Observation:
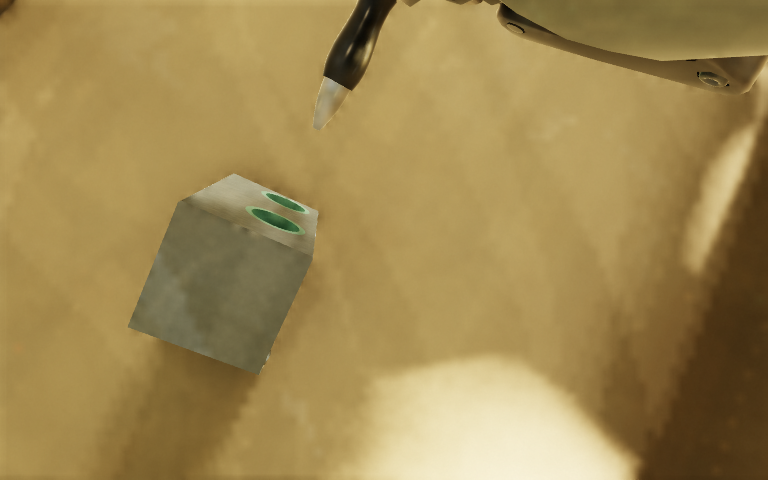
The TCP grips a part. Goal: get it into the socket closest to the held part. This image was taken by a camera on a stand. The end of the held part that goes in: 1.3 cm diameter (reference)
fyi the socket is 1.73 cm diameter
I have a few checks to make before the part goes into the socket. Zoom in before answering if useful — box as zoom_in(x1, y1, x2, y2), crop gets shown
zoom_in(120, 0, 430, 310)
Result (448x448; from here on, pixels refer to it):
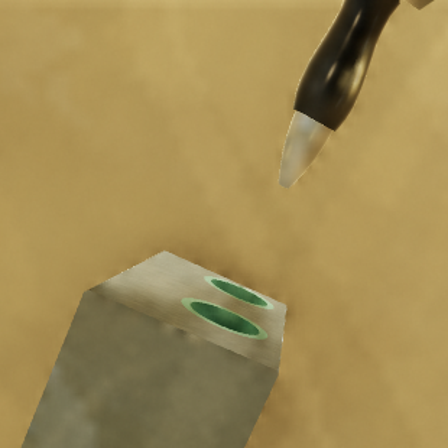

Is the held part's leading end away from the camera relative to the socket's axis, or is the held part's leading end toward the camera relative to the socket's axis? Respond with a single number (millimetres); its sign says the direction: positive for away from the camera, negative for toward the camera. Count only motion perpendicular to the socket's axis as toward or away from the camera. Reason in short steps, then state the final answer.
Leading end at (282, 187), socket at (225, 318)
Gap along the axis ≈ 33.1 mm
Pushed straight in, it lands at (227, 312)
Its miss has a component of 5.8 px away from the camera
Scale that way ≈ 0.9 px/mm
Offset = 5.8 / 0.9 = 6.4 mm
=> 6.4

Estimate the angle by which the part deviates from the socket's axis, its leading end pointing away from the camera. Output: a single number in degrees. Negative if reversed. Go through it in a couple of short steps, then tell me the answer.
If it were straight, the part would be seen about 89° from end-on
It's seen about 86° from end-on
Its back end leans 89 - 86 = 3° toward the camera, so its leading end points away from the camera
=> 3

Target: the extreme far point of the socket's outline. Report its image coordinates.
(228, 311)

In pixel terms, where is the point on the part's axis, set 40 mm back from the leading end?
(358, 25)

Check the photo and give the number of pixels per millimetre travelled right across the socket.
4.4

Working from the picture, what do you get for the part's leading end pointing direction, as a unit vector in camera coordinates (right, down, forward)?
[-0.46, 0.87, 0.20]

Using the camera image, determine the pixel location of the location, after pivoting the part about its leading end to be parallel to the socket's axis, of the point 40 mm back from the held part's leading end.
(355, 24)

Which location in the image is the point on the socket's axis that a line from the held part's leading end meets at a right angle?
(283, 188)
